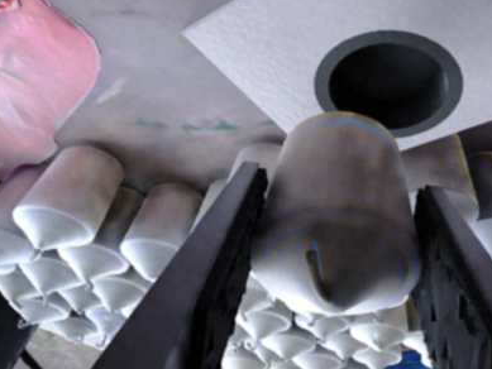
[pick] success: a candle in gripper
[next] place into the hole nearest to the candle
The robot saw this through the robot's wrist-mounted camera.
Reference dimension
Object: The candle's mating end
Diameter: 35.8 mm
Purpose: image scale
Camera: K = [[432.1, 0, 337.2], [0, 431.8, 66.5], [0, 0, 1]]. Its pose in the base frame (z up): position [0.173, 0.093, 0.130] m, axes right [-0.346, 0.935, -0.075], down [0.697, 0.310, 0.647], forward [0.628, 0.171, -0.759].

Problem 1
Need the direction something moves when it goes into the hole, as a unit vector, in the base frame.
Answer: [0.00, 0.00, -1.00]
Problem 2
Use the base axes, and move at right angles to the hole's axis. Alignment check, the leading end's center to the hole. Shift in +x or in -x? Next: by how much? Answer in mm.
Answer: -x, 6 mm
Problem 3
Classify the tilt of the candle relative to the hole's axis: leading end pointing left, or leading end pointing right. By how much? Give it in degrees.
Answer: left, 2 degrees
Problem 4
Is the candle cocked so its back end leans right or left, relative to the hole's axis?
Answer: right
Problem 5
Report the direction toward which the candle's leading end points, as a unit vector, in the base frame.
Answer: [0.15, 0.03, -0.99]
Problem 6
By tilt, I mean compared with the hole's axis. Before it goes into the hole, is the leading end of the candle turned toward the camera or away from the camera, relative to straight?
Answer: away
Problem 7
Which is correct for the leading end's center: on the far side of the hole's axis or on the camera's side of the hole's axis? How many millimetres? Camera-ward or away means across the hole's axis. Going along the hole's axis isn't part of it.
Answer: far side, 1 mm
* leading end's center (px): [341, 153]
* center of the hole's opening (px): [387, 90]
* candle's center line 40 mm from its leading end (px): [333, 282]
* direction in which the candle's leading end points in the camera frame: [0.05, -0.53, 0.85]
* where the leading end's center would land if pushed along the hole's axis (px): [346, 91]
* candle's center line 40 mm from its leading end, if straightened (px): [328, 295]
